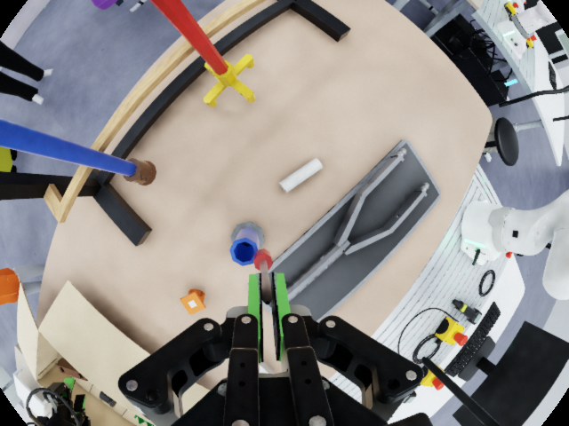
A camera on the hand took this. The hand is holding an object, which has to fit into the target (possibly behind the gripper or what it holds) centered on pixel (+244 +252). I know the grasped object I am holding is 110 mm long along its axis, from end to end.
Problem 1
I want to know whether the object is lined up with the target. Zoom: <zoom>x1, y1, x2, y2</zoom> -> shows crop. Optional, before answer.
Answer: <zoom>190, 200, 300, 310</zoom>
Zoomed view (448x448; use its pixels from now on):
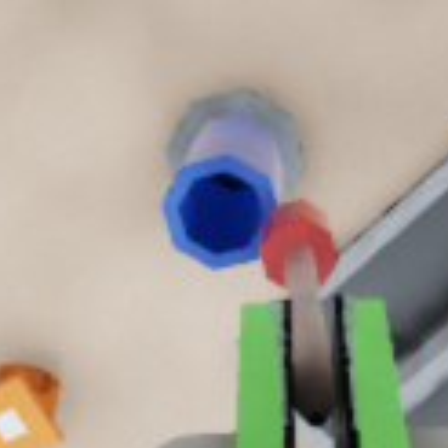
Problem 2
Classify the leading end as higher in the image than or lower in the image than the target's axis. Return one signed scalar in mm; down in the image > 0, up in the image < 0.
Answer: 5.0
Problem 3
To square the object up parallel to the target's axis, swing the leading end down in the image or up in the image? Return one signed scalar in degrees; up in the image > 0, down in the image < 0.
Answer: 0
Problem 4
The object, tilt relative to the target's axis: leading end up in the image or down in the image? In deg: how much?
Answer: 0°
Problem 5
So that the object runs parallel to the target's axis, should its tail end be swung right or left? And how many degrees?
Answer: 0°
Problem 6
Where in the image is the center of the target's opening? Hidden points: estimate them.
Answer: (221, 213)
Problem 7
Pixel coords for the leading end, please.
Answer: (296, 234)
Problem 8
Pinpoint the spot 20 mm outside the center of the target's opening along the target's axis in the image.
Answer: (216, 233)
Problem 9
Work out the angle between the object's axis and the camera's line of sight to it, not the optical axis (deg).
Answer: 15°
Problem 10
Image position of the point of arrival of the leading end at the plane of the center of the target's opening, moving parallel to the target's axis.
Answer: (296, 231)
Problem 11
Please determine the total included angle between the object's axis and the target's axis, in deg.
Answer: 1°
